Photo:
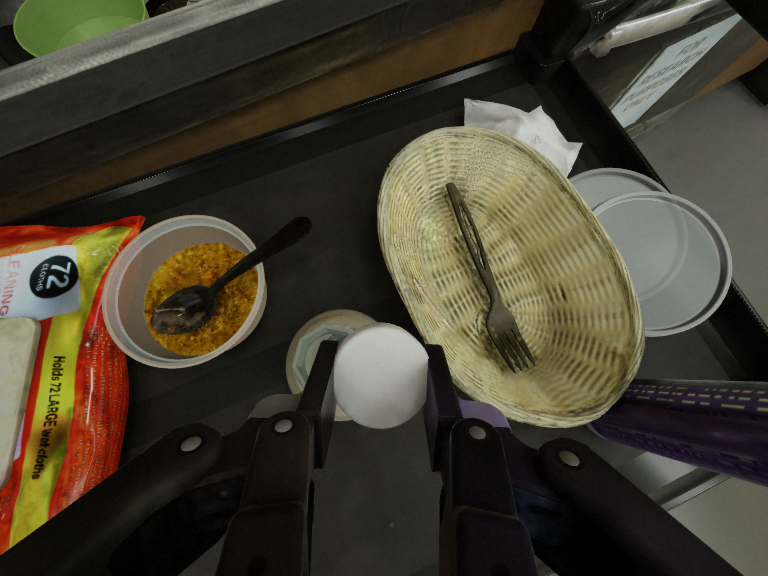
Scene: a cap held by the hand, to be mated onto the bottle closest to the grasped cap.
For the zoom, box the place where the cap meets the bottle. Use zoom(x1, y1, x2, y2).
zoom(240, 170, 540, 470)
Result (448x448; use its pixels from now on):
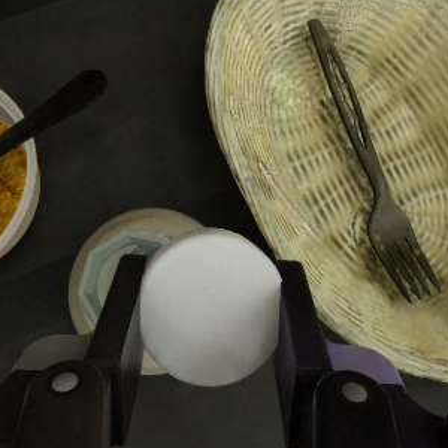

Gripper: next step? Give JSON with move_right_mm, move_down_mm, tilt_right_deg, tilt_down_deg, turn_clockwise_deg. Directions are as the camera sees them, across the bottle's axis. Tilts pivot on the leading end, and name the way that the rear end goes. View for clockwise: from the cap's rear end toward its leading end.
{"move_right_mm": -20.4, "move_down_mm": -3.4, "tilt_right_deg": -4, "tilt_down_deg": -13, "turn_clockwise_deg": 0}
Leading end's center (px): (208, 296)
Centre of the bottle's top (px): (131, 283)
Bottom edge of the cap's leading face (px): (207, 366)
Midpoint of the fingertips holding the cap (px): (210, 289)
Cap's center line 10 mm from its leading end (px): (211, 305)
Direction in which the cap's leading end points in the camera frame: [-0.07, 0.04, 1.00]

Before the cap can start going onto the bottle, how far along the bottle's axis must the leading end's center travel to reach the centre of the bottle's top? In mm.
Hard to tell when looking along the axis: about 4 to 18 mm. A look from the side would settle it.
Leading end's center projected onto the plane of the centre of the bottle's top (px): (209, 296)
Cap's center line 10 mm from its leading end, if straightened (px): (208, 295)
